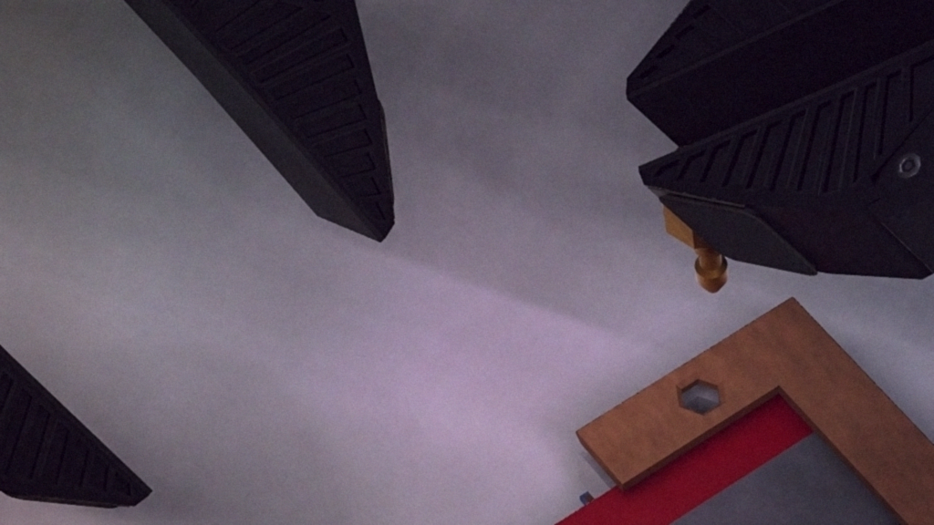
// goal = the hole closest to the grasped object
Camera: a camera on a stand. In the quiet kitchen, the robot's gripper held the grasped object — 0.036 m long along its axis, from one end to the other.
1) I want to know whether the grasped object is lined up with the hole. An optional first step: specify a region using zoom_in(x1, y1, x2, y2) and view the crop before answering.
zoom_in(600, 190, 850, 440)
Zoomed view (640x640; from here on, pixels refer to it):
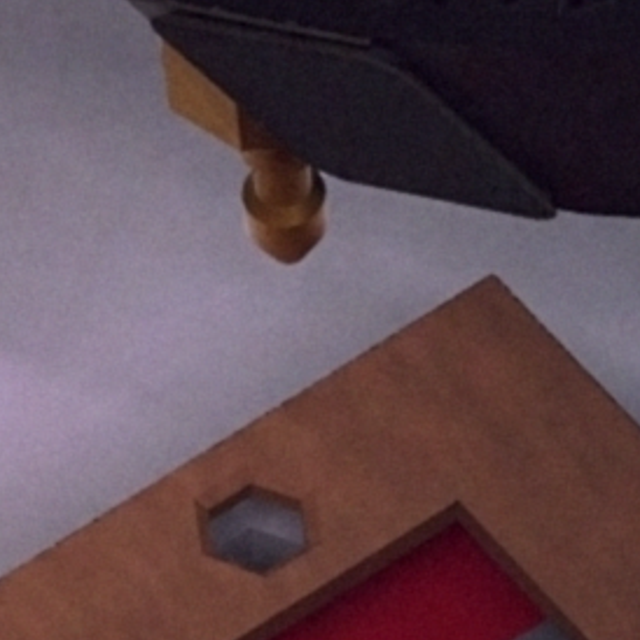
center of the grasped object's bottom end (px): [289, 251]
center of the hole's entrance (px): [257, 520]
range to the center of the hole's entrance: 63.7 cm
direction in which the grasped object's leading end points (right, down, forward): [0.11, 0.55, 0.83]
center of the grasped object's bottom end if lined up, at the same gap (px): [256, 288]
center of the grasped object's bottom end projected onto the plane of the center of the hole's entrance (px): [289, 483]
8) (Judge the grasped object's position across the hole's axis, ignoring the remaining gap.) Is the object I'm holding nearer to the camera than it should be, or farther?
It's farther than it should be.
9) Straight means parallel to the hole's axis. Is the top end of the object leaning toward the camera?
Yes
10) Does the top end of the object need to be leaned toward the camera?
No
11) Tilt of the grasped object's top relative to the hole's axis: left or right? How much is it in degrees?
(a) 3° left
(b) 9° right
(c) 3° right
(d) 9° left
a
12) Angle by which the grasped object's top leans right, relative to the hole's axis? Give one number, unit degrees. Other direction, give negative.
-3
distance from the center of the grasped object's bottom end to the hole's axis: 4 mm
